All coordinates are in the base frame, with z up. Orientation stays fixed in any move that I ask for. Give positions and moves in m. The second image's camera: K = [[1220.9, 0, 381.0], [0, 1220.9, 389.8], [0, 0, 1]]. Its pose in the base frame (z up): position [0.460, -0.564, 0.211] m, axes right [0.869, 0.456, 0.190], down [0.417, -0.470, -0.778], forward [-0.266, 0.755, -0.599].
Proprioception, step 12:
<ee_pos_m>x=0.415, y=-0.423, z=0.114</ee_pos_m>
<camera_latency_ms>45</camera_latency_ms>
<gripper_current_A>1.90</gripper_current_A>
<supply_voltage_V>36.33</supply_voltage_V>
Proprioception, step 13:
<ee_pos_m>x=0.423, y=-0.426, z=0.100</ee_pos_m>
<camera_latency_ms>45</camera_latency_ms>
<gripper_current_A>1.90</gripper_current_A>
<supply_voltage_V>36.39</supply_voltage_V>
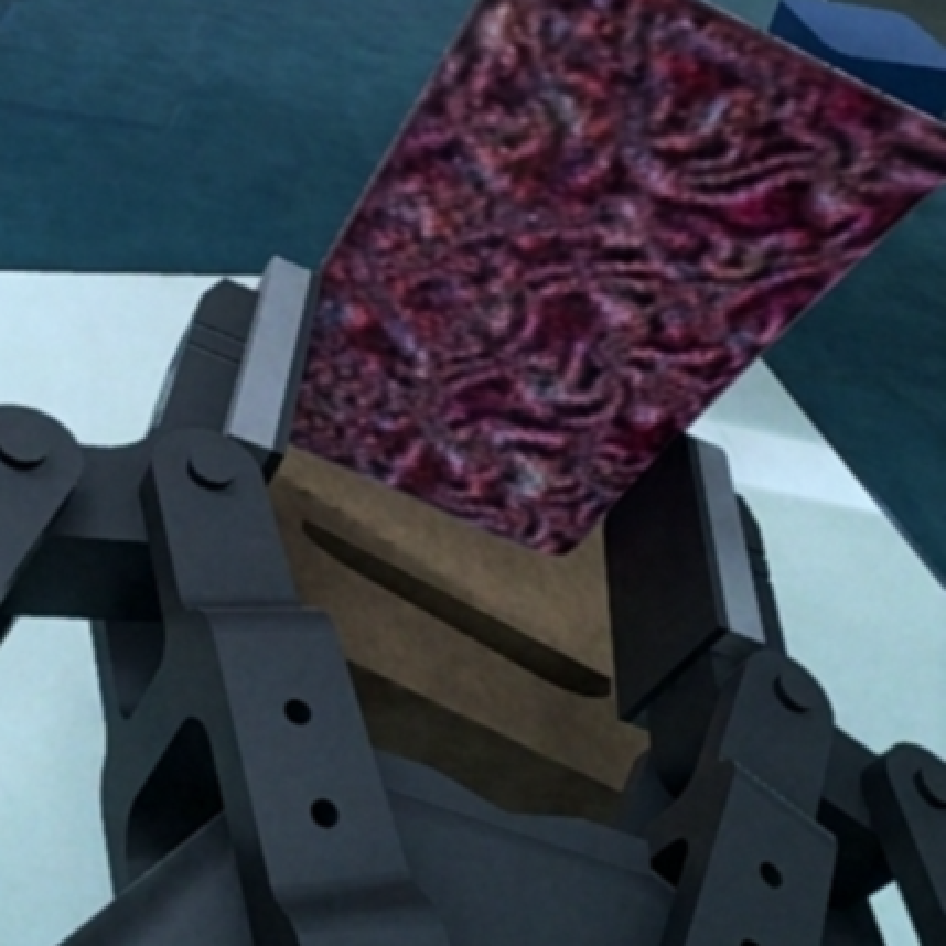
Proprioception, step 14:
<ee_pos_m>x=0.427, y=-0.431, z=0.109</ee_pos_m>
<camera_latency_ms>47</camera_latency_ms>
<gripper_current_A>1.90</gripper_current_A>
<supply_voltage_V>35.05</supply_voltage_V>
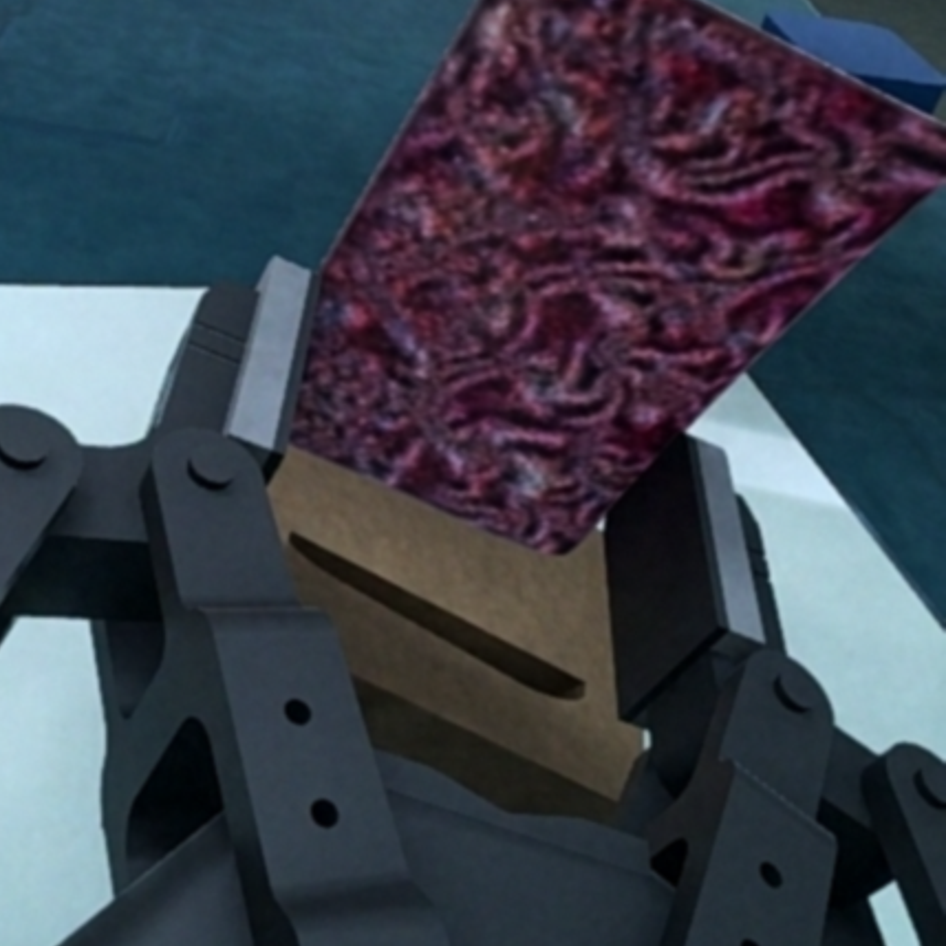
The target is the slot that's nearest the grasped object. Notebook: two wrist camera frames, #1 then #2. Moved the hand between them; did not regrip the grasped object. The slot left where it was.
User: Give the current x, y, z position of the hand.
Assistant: x=0.427, y=-0.431, z=0.109
